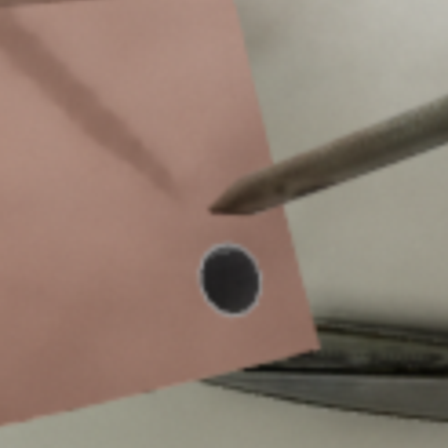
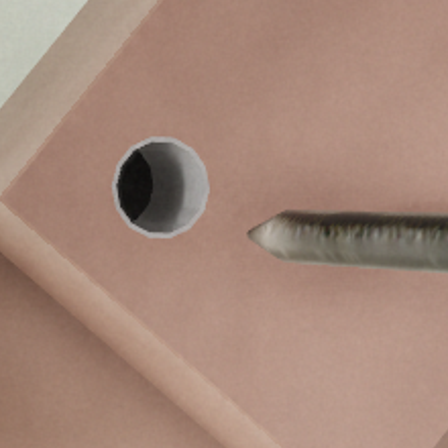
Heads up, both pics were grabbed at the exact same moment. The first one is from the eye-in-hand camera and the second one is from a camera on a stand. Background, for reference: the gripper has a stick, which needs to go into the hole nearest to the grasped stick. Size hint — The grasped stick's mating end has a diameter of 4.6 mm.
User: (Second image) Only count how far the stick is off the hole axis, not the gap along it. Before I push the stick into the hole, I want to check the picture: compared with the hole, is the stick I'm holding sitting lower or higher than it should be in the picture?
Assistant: lower
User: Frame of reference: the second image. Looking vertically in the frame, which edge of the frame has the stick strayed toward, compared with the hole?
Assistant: The bottom edge
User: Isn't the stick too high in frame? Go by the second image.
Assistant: No
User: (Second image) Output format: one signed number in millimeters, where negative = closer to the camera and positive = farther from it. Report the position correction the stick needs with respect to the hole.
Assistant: -8
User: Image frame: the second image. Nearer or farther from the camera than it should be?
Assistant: farther
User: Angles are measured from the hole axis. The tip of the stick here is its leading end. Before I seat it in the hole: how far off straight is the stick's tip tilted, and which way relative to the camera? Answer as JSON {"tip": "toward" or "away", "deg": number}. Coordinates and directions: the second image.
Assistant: {"tip": "toward", "deg": 2.9}
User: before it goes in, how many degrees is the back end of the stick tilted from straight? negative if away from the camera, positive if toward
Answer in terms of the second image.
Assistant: -2.9°
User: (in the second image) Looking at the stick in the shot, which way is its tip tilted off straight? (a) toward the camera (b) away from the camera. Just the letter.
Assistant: a
